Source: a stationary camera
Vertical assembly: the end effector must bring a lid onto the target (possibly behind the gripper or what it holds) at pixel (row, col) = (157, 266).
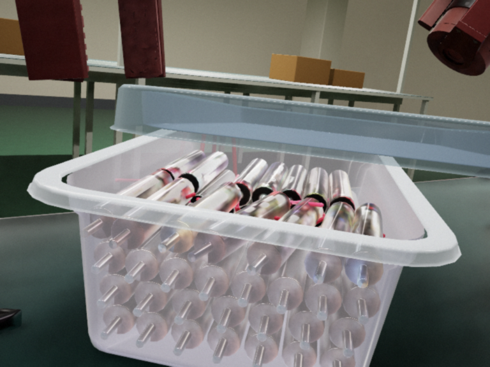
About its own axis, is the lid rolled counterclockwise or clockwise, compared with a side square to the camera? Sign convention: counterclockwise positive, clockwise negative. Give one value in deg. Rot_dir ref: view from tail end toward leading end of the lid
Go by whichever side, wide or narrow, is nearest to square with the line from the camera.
3

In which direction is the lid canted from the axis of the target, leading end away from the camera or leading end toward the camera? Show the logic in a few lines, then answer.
If it were straight, the lid would be seen about 82° from end-on
It's seen about 88° from end-on
Its tail end leans 88 - 82 = 6° away from the camera, so its leading end points toward the camera
Final answer: Toward

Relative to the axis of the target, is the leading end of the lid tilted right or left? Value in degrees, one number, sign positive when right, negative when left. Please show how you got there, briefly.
Leading end at [342, 142]
10 mm back along its center line: [346, 116]
If it were straight, that would be at [347, 116]
The difference has a component of 0.5 px left
At about 2.66 px/mm, that's 0.5 / 2.66 = 0.2 mm
Its tail end leans asin(0.2 / 10) = 1° that way, so its leading end points right
Final answer: 1

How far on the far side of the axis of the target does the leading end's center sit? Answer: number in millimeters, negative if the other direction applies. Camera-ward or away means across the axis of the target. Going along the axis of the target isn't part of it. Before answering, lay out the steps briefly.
Leading end at [342, 142], target at [266, 157]
Gap along the axis ≈ 12.6 mm
Pushed straight on, it lands at [337, 174]
Its miss has a component of 6.2 px toward the camera
Scale that way ≈ 0.47 px/mm
Offset = 6.2 / 0.47 = 13.2 mm
Final answer: -13.2

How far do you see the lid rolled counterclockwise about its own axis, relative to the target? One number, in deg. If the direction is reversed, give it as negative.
0

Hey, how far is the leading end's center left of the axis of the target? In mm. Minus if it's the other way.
-29.4

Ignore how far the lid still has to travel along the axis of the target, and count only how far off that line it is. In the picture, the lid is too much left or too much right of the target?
Too much right
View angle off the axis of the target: 79°
